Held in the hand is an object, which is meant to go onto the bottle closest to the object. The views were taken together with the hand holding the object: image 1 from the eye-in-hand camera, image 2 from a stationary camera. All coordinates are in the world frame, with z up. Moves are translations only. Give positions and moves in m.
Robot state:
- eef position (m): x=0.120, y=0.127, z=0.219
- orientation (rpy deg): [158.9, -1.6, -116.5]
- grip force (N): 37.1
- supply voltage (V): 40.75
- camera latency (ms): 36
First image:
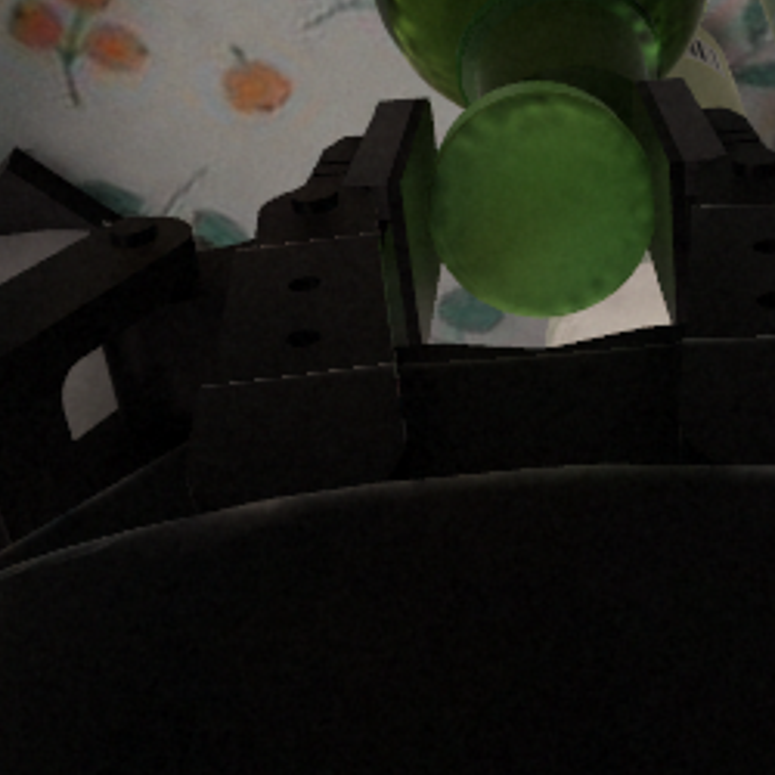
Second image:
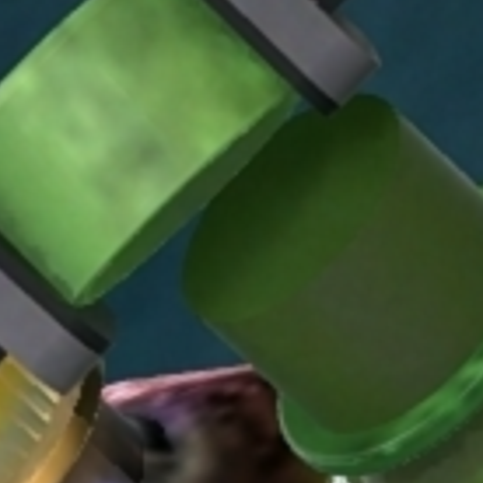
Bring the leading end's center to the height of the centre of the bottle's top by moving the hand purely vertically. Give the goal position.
x=0.120, y=0.127, z=0.211
